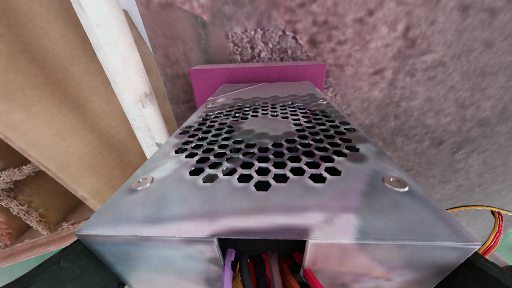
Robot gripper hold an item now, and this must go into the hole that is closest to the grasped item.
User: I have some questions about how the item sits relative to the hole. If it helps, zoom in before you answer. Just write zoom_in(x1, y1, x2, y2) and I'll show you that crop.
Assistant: zoom_in(180, 8, 460, 288)
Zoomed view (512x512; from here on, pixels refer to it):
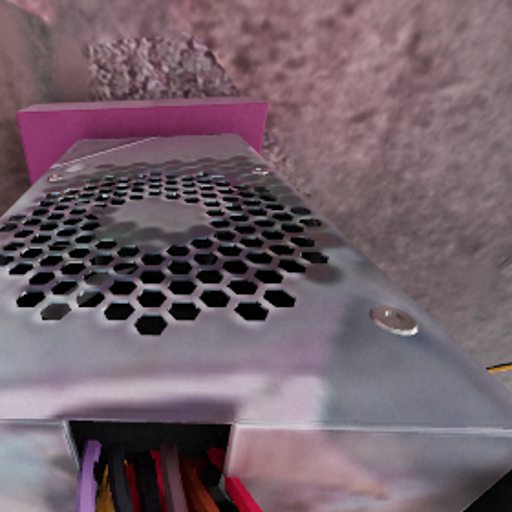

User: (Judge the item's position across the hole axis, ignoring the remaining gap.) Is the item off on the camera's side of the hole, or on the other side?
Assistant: the camera's side

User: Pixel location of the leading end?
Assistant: (157, 194)

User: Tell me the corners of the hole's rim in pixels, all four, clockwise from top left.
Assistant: (80, 139), (232, 133), (221, 236), (92, 241)

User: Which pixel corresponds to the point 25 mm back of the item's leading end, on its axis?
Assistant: (157, 212)

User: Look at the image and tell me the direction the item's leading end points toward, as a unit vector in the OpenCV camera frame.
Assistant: [0.05, -0.52, 0.85]

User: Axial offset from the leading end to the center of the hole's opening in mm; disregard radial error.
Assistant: Can't tell exactly from this far: about 0 to 17 mm. A closer look would help.

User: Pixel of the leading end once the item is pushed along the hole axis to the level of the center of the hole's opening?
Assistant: (156, 187)
